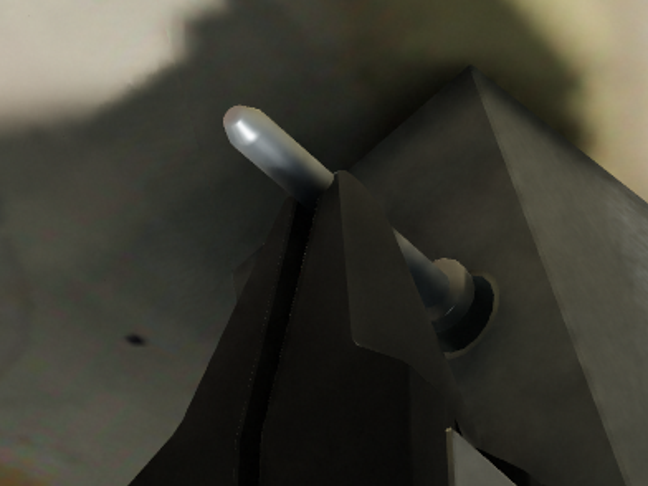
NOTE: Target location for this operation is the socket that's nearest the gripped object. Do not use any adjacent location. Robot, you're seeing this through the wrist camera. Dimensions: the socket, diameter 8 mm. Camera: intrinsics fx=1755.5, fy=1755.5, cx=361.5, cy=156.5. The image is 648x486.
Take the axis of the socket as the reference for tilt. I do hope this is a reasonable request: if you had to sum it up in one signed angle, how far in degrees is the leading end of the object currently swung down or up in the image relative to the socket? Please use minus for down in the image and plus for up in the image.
-6°
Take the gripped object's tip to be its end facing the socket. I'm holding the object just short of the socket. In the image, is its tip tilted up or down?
Down
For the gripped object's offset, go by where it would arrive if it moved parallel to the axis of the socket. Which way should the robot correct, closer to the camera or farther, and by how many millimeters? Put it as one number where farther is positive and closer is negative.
+0.7 mm
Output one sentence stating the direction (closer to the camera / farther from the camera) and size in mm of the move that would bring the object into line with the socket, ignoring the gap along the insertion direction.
Move it 0.7 mm farther from the camera.
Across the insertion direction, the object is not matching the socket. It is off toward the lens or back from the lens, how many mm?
Toward the lens, 0.7 mm.
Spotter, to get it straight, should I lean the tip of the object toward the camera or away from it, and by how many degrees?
Toward the camera, 4°
